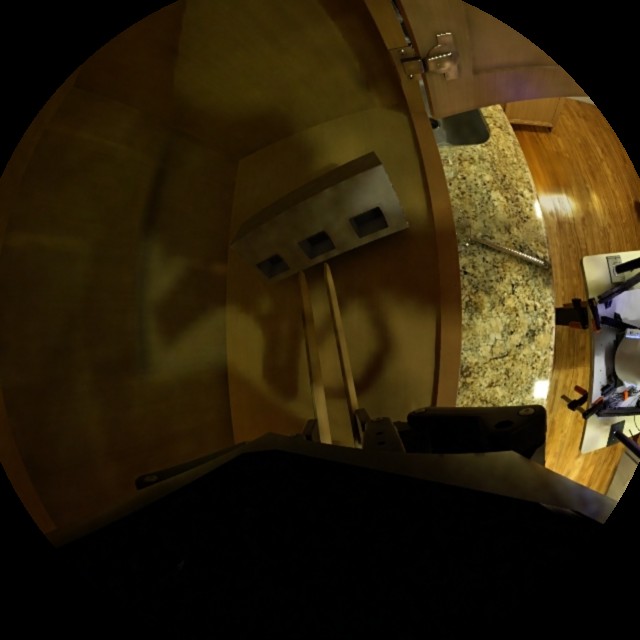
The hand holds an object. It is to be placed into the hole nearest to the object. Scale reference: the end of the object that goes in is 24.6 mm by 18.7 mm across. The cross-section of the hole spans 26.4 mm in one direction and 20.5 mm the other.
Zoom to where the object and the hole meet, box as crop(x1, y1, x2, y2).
crop(230, 200, 430, 400)
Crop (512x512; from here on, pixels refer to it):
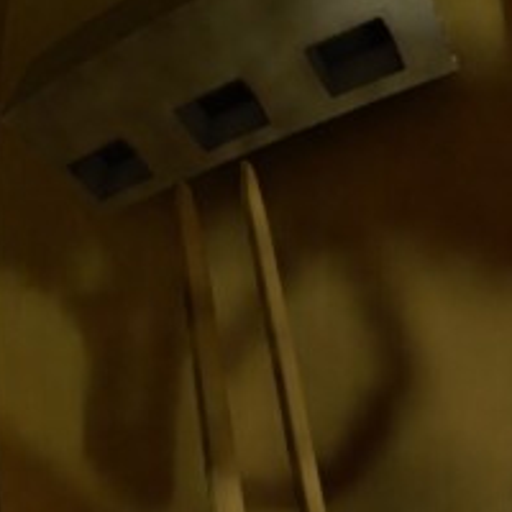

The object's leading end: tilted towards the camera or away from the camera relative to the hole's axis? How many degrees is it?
Towards, 9°

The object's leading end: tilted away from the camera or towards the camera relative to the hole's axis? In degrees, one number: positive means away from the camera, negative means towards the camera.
-9

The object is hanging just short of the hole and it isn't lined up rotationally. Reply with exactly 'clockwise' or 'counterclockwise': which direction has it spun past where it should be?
clockwise

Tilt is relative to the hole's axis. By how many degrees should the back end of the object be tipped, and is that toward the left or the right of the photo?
12°, toward the left.

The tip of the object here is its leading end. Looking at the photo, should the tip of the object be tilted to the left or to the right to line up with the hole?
To the right.

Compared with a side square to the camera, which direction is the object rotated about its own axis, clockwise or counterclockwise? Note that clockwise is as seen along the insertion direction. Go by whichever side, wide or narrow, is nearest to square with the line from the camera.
Counterclockwise

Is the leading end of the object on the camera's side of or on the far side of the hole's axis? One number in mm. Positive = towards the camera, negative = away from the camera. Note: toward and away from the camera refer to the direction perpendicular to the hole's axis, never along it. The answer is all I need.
-13

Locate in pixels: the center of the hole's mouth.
(222, 116)

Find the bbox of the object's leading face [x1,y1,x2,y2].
[175, 157, 254, 194]

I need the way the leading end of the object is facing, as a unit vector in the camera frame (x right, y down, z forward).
[-0.14, -0.88, 0.45]

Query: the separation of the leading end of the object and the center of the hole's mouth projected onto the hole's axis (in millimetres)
15 mm

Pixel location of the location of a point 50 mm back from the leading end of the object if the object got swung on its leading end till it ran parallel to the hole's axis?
(202, 298)

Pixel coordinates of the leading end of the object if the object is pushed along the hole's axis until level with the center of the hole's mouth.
(217, 147)
